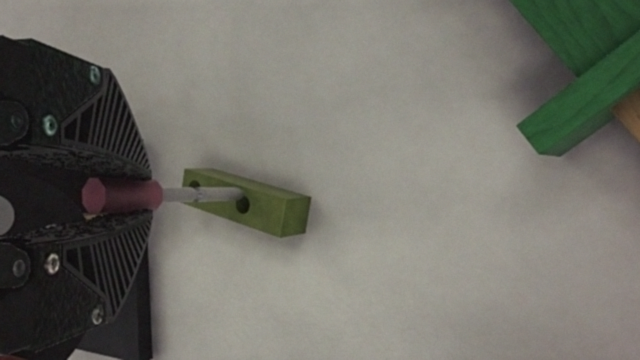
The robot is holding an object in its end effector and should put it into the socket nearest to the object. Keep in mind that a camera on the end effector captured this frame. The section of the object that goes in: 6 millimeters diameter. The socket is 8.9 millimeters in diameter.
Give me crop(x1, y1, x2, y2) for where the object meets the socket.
crop(180, 150, 280, 250)
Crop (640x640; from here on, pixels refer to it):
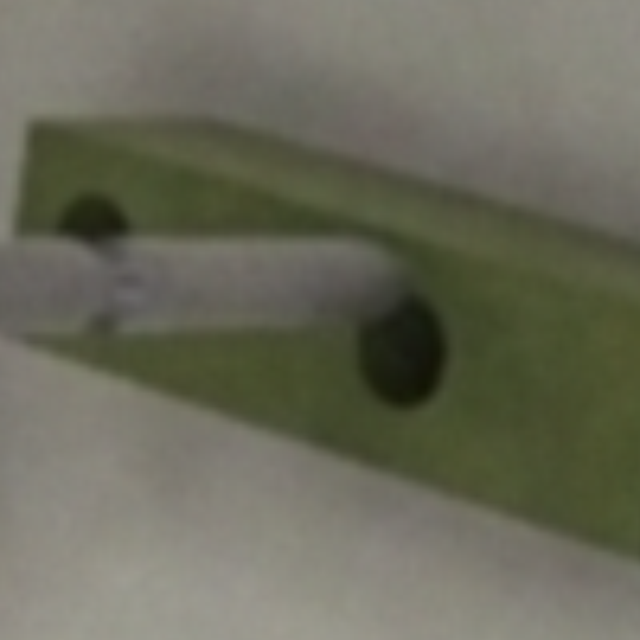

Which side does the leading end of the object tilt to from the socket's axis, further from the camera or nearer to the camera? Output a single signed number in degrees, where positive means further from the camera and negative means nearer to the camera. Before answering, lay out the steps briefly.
If it were straight, the object would be seen about 42° from end-on
It's seen about 38° from end-on
Its back end leans 42 - 38 = 4° nearer to the camera, so its leading end points further from the camera
So: 4

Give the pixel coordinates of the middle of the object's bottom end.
(396, 281)

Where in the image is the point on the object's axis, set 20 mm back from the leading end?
(214, 284)

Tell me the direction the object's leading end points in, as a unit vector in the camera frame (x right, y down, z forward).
[0.49, 0.01, 0.87]

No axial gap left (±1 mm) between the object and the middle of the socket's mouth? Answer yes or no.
Yes

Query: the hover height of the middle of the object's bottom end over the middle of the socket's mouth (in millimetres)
0.5 mm

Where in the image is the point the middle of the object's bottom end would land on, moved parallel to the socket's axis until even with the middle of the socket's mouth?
(400, 281)

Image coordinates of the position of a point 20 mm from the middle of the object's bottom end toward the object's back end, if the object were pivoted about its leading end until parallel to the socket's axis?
(199, 294)
